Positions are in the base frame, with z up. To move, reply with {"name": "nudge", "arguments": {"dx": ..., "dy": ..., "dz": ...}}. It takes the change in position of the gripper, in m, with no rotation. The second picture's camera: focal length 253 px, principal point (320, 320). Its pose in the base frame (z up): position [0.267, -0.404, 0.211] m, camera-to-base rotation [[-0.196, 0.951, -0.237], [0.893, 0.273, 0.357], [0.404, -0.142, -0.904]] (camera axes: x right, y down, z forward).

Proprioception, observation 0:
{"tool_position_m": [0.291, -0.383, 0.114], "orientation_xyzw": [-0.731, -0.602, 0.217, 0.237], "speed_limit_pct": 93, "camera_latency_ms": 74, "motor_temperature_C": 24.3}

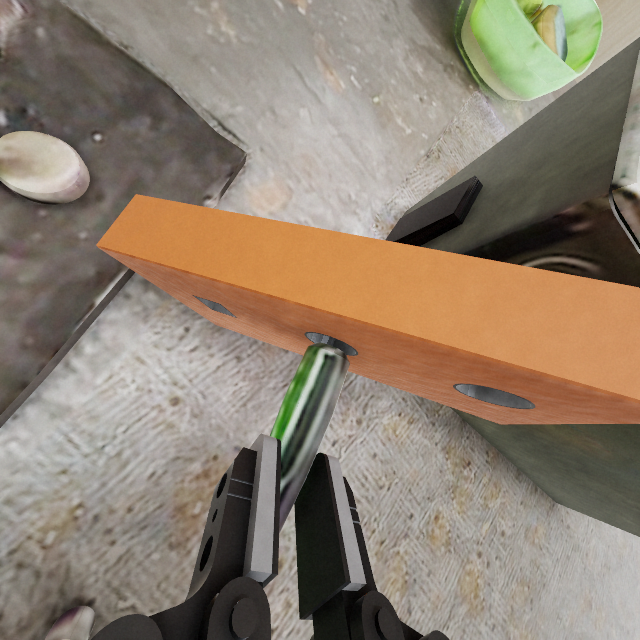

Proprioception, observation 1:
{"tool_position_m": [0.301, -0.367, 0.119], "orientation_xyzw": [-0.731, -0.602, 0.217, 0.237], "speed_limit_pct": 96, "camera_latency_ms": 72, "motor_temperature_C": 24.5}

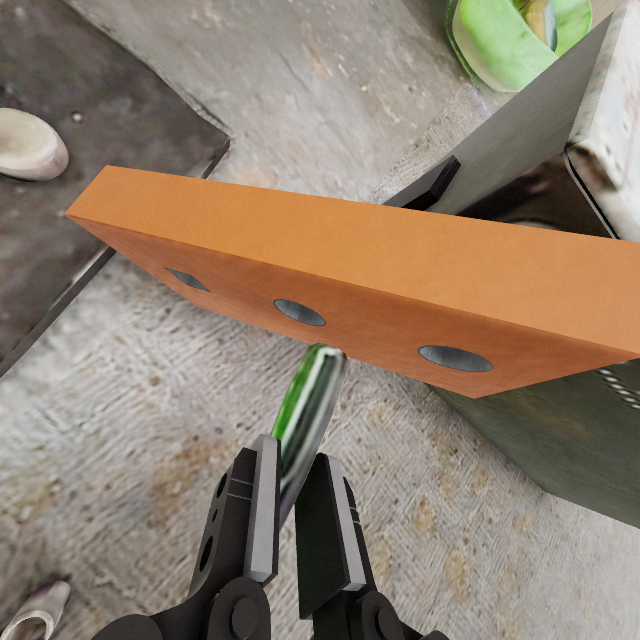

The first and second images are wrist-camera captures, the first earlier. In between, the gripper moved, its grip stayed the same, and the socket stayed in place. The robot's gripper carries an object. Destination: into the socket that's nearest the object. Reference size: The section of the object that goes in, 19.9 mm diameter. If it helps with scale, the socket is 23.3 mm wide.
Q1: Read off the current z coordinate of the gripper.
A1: 0.119
